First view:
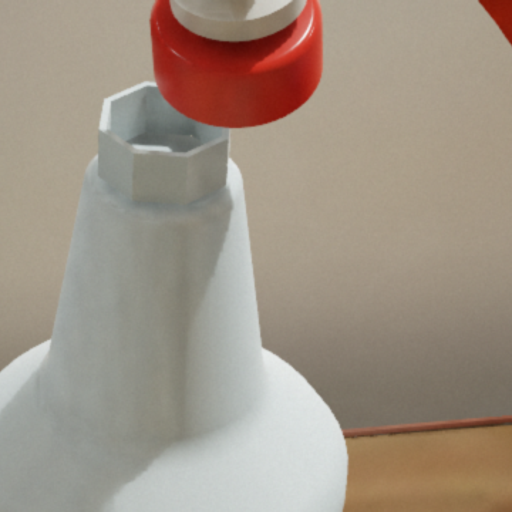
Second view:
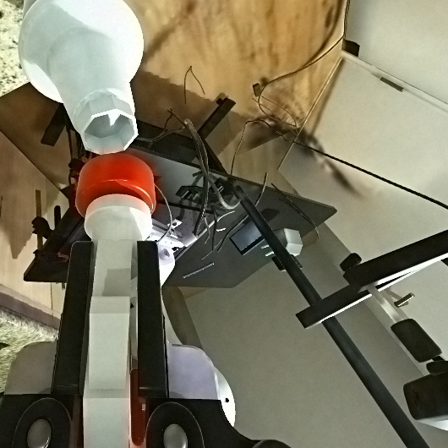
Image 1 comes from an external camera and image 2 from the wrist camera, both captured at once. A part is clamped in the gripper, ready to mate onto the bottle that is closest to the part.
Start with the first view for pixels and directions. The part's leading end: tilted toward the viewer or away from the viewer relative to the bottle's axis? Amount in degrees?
13.4° away

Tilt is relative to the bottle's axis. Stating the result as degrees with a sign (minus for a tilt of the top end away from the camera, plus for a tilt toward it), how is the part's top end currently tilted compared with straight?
+13.4°

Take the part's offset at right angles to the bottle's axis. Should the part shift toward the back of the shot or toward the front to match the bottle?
Toward the back

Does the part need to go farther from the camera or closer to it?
Farther from the camera, by 3.5 mm.

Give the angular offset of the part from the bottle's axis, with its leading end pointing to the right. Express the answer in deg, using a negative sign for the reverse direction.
4.5

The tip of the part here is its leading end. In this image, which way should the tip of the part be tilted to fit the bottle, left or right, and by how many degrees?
Left, 4.5 degrees

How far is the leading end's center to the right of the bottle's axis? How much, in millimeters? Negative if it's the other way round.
13.7

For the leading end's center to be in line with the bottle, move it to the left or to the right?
left

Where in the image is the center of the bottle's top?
[165, 118]

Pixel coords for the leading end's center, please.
[238, 65]

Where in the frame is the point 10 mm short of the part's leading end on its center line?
[236, 29]

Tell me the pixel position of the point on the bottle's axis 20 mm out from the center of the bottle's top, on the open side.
[169, 33]

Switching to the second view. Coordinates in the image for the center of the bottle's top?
[109, 133]

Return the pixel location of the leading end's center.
[116, 180]

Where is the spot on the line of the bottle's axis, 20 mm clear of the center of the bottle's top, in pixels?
[119, 165]

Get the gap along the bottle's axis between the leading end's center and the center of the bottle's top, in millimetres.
15.6

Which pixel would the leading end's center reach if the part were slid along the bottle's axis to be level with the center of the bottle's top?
[109, 156]

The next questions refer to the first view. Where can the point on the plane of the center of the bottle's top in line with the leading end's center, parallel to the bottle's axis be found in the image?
[234, 132]

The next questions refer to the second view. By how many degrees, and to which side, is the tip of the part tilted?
13.4° to the right

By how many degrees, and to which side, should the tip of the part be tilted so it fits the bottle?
13.4° to the left
